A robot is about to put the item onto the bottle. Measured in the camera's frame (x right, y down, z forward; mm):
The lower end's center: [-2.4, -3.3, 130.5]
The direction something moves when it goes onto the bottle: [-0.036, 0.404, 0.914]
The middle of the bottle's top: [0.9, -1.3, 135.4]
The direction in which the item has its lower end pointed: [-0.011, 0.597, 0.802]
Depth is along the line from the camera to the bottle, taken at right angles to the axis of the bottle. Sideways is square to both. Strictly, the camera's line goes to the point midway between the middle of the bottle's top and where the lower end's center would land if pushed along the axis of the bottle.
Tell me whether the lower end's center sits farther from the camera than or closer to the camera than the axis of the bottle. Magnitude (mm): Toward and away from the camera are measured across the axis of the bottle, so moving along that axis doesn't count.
Closer, 0.3 mm
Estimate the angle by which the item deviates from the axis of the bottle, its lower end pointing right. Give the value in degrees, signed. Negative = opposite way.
2
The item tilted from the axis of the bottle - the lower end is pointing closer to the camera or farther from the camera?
Closer
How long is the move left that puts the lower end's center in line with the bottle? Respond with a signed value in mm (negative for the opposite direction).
-3.5
